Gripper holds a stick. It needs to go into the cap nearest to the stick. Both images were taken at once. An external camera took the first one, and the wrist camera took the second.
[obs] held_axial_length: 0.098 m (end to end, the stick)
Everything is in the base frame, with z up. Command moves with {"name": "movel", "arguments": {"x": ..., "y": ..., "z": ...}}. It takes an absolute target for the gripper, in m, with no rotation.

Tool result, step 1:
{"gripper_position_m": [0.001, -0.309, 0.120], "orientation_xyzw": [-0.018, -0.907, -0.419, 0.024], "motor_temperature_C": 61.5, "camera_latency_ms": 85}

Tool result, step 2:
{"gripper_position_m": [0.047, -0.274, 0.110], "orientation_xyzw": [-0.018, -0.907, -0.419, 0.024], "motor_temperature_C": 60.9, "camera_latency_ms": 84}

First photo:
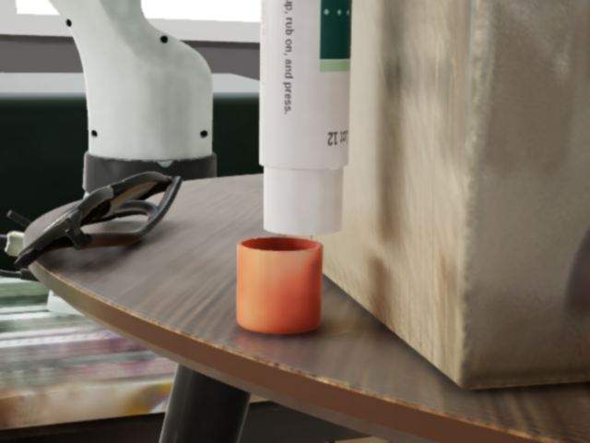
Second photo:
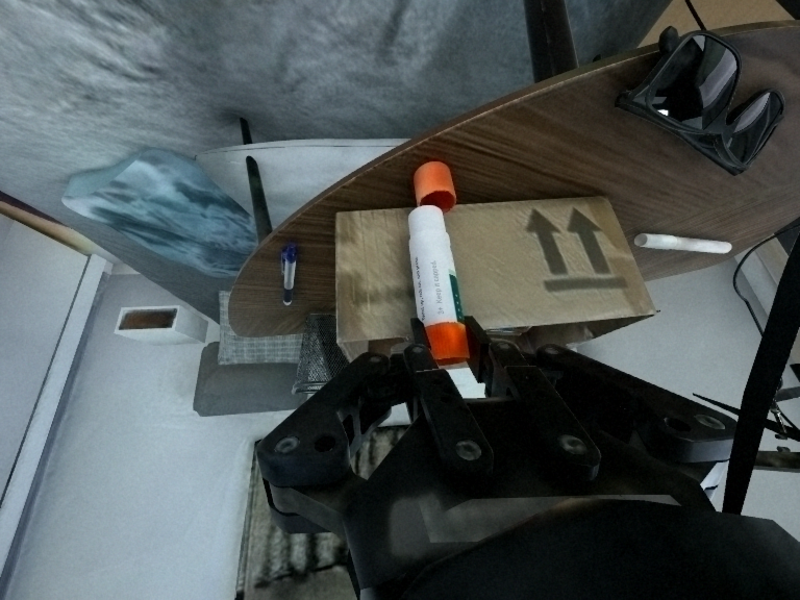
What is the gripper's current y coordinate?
-0.274 m

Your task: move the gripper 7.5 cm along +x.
{"name": "movel", "arguments": {"x": 0.122, "y": -0.274, "z": 0.110}}

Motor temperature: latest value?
60.9 C
